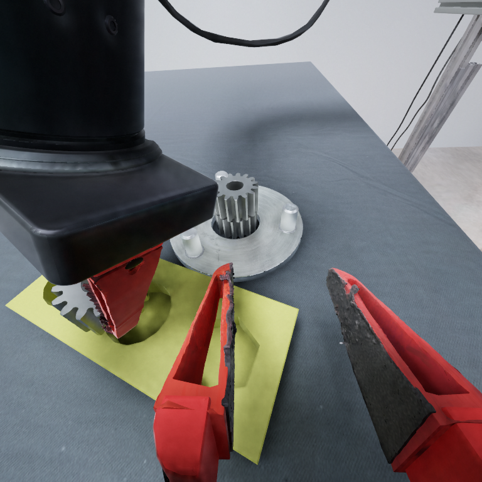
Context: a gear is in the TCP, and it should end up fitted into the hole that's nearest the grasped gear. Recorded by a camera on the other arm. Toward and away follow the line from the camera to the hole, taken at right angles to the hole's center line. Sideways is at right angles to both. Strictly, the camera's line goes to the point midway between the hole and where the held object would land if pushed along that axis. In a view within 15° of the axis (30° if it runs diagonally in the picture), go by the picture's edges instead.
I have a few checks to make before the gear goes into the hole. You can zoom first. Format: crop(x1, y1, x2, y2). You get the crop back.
crop(20, 200, 210, 390)
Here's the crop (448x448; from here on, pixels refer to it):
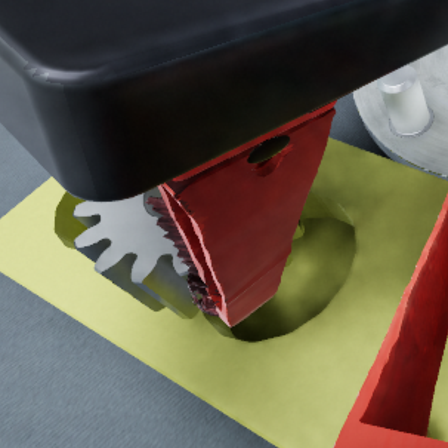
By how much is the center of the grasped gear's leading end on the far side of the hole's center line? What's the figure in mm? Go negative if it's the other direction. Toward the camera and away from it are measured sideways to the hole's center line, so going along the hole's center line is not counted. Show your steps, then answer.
Leading end at (221,236), hole at (279,259)
Gap along the axis ≈ 11.0 mm
Pushed straight in, it lands at (241,254)
Its miss has a component of 30.5 px further from the camera
Scale that way ≈ 2.81 px/mm
Offset = 30.5 / 2.81 = 10.9 mm
Answer: 10.9
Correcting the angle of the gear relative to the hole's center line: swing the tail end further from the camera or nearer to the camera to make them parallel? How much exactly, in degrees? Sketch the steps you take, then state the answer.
Leading end at (221,236)
10 mm back along its center line: (207,219)
If it were straight, that would be at (201,219)
The difference has a component of 4.1 px nearer to the camera
At about 2.92 px/mm, that's 4.1 / 2.92 = 1.4 mm
Its tail end leans asin(1.4 / 10) = 8° that way, so its leading end points further from the camera
Answer: 8° further
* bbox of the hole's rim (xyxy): [199, 193, 355, 342]
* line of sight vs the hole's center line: 36°
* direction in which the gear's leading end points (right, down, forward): [-0.10, 0.65, 0.76]
